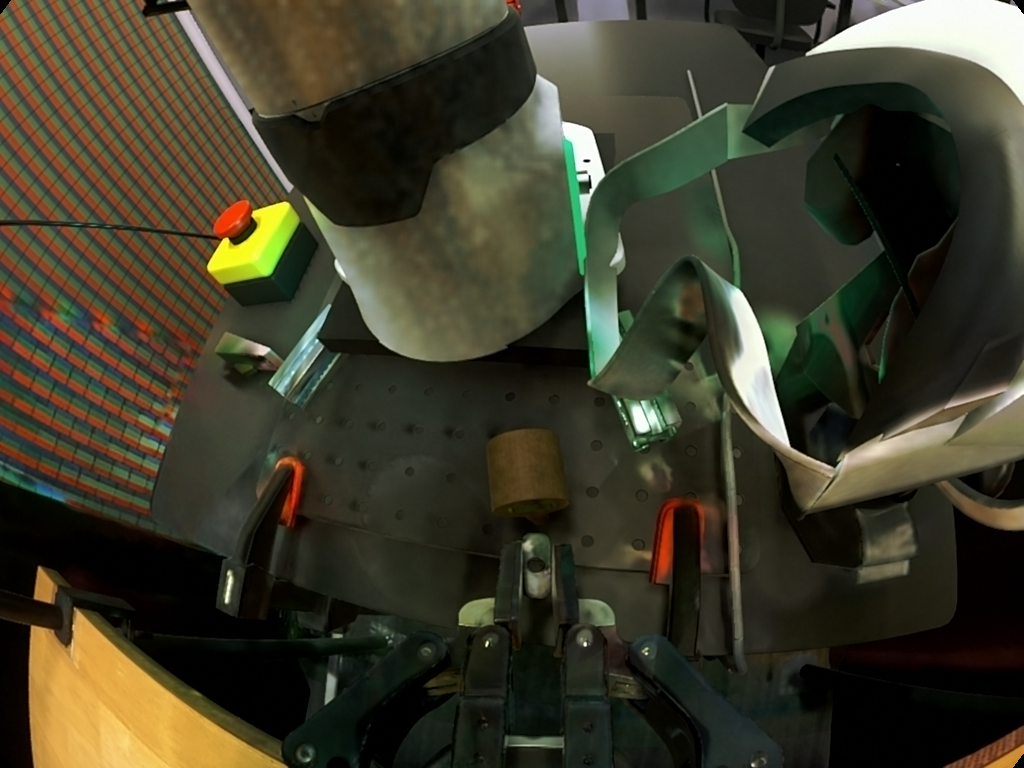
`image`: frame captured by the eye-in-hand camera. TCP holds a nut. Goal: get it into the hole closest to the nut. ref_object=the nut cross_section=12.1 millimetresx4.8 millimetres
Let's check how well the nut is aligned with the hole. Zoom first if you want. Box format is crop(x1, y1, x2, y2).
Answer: crop(460, 490, 600, 630)
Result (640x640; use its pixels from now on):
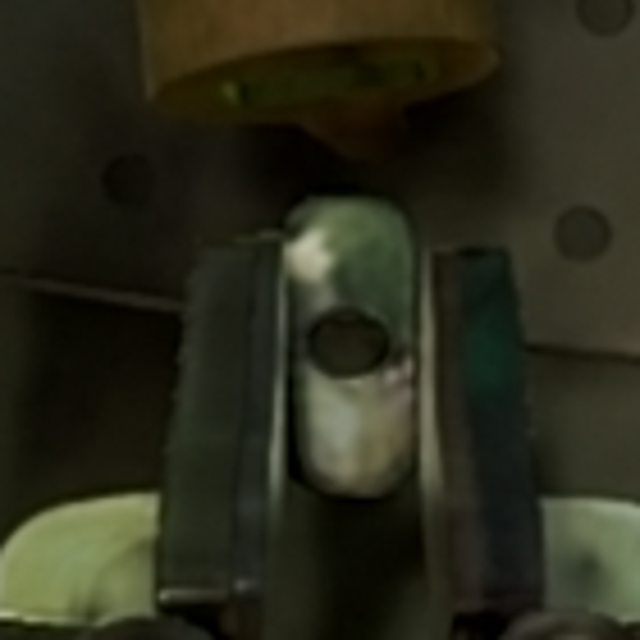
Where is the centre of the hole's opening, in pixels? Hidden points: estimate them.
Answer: (325, 83)
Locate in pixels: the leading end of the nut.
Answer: (345, 198)
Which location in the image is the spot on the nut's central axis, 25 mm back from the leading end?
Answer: (352, 484)
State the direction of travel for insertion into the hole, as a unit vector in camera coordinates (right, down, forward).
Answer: [-0.11, -0.87, 0.49]
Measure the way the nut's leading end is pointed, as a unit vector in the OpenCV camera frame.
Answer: [-0.01, -0.89, 0.45]
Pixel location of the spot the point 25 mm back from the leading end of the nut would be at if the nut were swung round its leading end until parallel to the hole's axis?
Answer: (381, 482)
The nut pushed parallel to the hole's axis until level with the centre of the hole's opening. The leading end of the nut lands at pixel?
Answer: (329, 73)
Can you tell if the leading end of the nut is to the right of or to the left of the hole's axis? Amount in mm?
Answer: Right, 0.5 mm
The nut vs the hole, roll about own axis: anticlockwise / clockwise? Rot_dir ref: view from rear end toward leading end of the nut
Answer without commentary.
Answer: Clockwise
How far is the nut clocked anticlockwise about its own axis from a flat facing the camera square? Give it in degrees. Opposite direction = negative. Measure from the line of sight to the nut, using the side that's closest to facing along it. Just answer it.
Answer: -2
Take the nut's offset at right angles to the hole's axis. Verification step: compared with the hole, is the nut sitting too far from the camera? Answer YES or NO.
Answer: NO
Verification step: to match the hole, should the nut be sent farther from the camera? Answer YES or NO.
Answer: YES
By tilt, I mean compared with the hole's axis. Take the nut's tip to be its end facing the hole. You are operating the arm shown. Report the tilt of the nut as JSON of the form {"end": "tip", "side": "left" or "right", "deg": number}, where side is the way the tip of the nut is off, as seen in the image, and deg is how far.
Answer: {"end": "tip", "side": "right", "deg": 6}
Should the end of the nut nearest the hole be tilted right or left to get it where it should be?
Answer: left
